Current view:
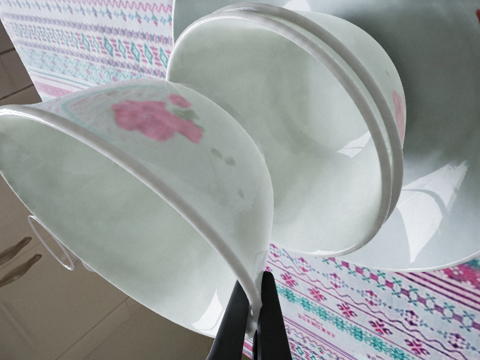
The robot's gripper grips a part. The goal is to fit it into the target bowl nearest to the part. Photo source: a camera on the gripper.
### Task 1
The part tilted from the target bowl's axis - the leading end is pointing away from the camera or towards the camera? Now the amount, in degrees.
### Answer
Away, 1 degree

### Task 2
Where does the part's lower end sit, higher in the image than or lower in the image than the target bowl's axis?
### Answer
Higher

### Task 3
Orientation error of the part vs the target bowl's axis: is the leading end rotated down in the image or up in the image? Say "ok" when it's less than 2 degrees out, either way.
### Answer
Up

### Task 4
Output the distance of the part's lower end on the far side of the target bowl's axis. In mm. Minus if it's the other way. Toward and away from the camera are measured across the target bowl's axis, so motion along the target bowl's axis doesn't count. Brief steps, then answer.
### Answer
Leading end at x=205, y=140, target bowl at x=259, y=150
Gap along the axis ≈ 11.3 mm
Pushed straight in, it lands at x=224, y=126
Its miss has a component of 13.2 px away from the camera
Scale that way ≈ 1.46 px/mm
Offset = 13.2 / 1.46 = 9.0 mm
So: 9.0

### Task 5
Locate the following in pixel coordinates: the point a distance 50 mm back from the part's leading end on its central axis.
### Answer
x=124, y=234

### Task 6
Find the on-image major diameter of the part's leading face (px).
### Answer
137 px

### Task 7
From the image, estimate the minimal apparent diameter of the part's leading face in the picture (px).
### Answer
75 px

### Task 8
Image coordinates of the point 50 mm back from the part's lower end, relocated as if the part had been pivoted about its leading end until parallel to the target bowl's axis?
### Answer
x=104, y=215
